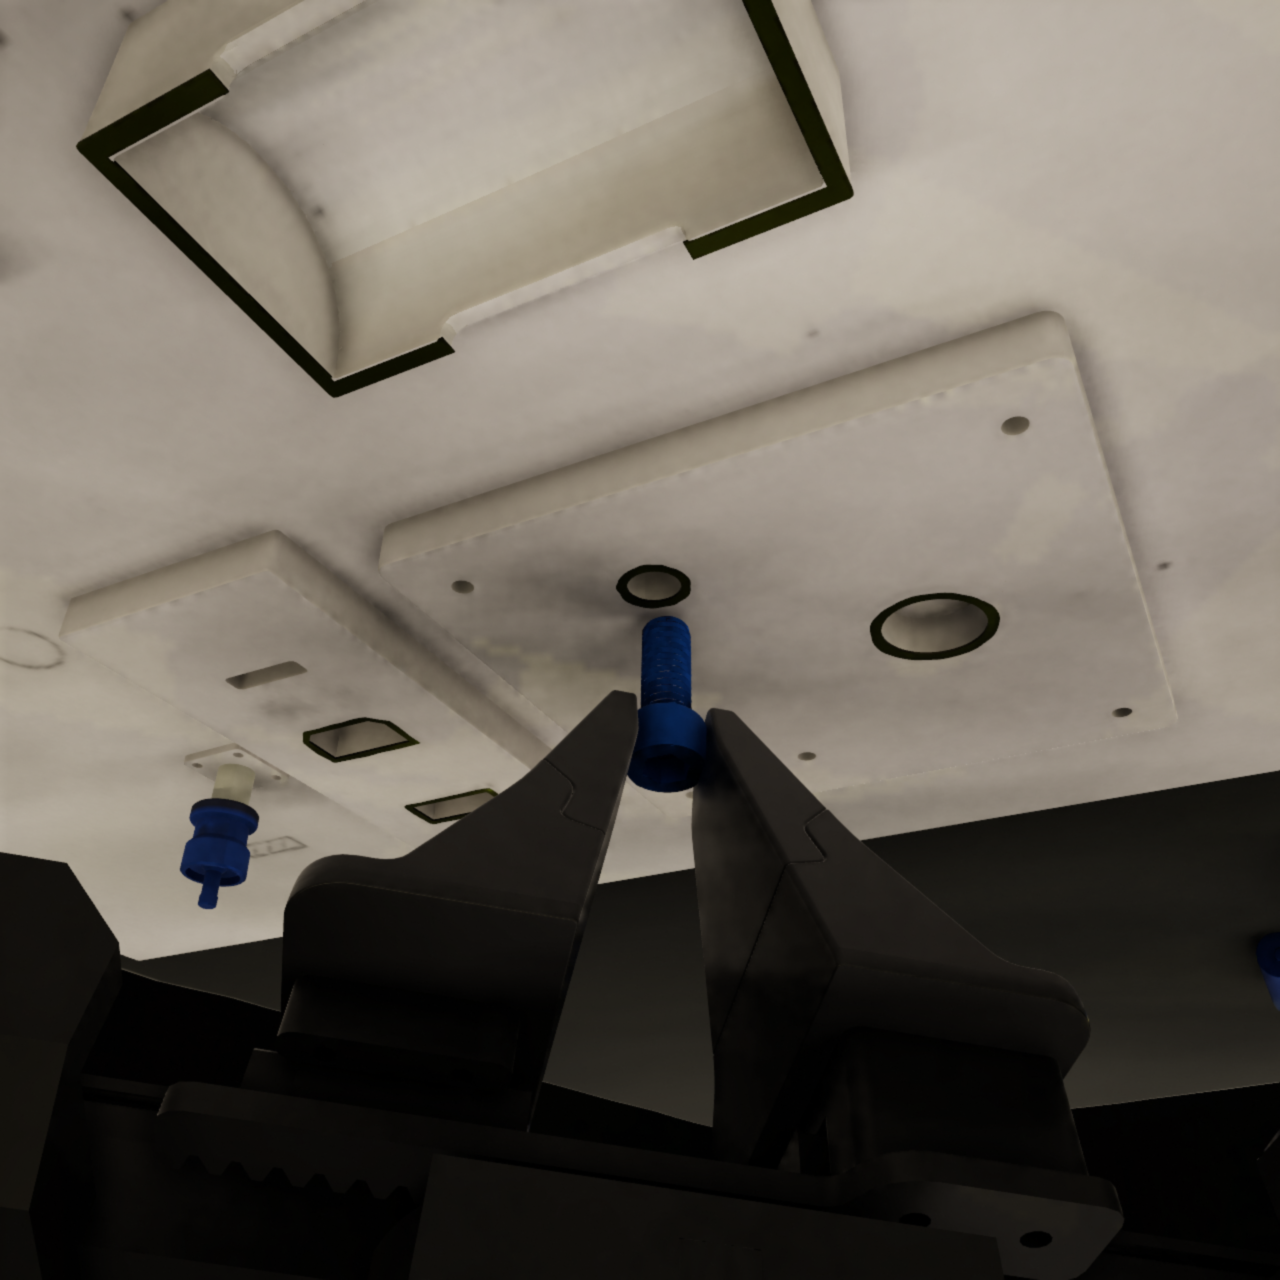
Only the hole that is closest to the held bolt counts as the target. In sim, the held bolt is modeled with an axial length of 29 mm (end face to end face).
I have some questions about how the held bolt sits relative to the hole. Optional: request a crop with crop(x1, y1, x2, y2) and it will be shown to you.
crop(520, 490, 850, 820)
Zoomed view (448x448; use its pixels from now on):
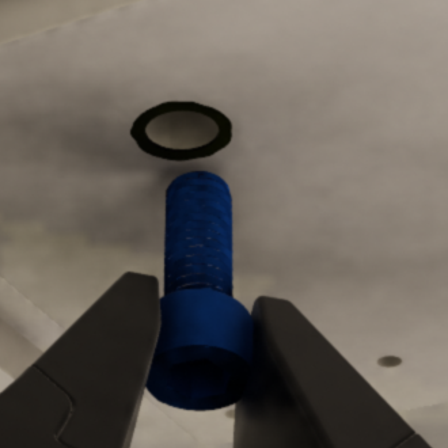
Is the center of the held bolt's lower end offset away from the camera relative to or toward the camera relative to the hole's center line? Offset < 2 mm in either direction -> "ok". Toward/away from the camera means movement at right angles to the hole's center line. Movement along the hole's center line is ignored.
away
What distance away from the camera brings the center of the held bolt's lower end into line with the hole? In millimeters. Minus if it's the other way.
-8.4
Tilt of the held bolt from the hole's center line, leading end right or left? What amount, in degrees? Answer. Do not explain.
0.4 degrees left
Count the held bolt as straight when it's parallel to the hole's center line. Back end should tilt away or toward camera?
away
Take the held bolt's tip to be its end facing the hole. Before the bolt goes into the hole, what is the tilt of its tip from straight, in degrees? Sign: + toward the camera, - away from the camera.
-10.8°
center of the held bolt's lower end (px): (198, 193)
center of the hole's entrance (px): (182, 131)
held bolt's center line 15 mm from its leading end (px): (198, 286)
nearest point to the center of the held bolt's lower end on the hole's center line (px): (181, 155)
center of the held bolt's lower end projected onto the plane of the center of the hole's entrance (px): (199, 170)
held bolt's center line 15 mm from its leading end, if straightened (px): (197, 299)
